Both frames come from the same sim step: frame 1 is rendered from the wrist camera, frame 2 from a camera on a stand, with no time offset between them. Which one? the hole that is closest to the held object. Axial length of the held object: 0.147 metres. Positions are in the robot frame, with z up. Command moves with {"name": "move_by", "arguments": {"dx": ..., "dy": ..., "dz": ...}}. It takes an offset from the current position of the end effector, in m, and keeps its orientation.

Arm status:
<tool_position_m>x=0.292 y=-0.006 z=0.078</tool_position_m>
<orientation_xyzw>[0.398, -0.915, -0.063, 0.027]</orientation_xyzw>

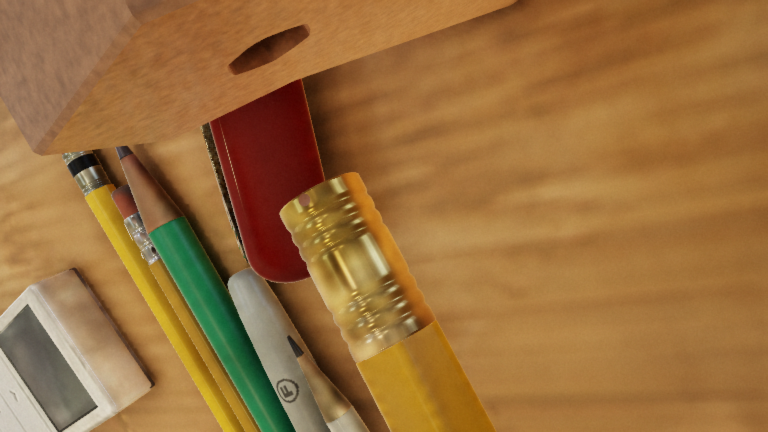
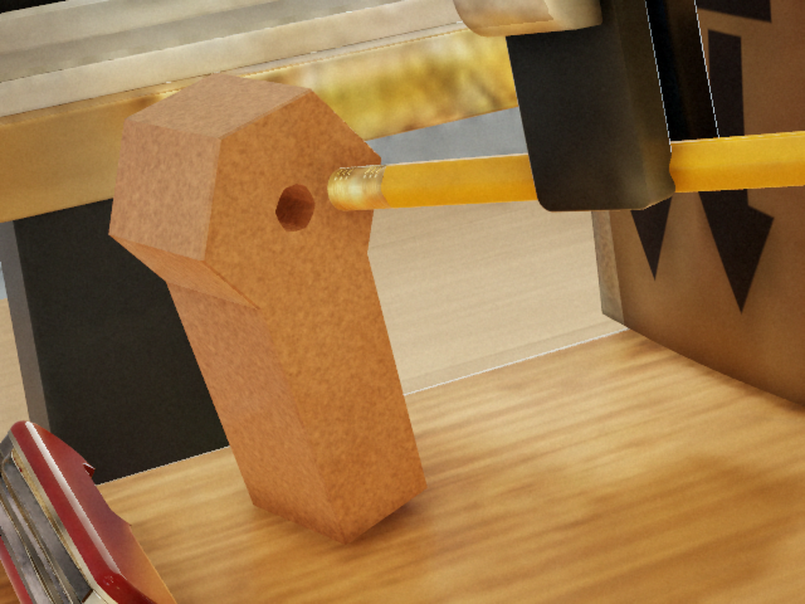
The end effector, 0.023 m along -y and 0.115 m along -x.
{"name": "move_by", "arguments": {"dx": -0.115, "dy": -0.023, "dz": 0.000}}

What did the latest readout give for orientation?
[0.398, -0.915, -0.063, 0.027]
